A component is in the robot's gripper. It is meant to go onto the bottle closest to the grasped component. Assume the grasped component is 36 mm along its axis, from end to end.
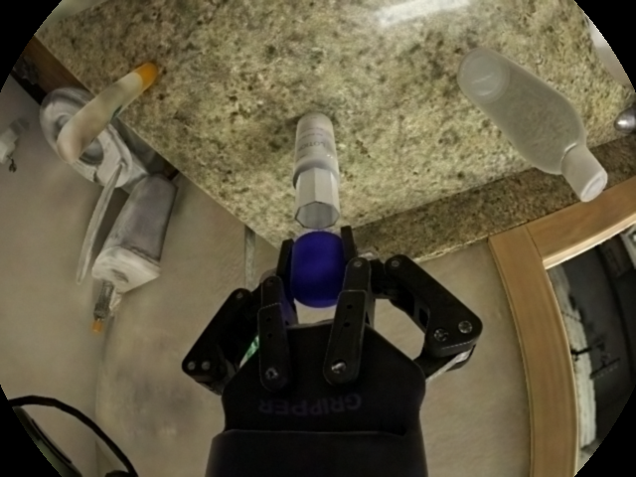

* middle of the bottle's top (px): x=317, y=216
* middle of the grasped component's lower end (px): x=319, y=251
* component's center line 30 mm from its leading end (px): x=320, y=288
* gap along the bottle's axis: 17.5 mm
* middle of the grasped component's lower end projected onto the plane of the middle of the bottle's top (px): x=318, y=230
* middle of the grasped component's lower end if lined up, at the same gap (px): x=318, y=238
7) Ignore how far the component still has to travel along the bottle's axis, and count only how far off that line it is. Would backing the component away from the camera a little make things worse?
Yes
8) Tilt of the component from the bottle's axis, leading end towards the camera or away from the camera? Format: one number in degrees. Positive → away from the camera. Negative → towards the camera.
13
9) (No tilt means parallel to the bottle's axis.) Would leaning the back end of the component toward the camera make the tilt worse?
Yes
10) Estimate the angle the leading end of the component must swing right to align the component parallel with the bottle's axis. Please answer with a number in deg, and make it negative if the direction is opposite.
0
